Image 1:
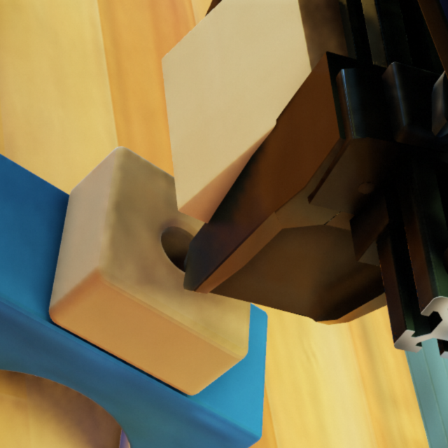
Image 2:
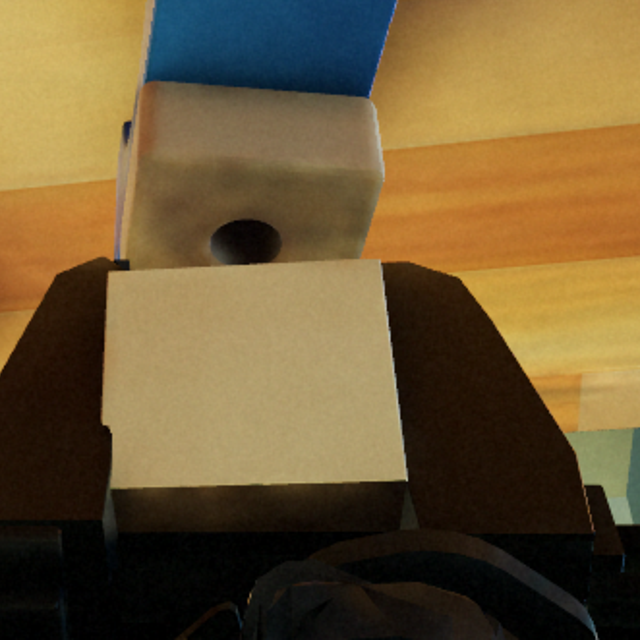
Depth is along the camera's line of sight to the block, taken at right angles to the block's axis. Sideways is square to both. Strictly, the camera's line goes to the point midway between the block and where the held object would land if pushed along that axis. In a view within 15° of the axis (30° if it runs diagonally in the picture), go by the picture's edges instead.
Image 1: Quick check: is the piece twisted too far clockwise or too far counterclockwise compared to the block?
counterclockwise
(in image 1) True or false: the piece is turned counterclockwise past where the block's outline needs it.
True
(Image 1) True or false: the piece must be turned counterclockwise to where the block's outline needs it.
False
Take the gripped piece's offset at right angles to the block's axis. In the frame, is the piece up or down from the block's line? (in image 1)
It's up from the line in the frame.
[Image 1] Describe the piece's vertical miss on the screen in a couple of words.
Too far up
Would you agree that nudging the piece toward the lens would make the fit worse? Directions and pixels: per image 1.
Yes
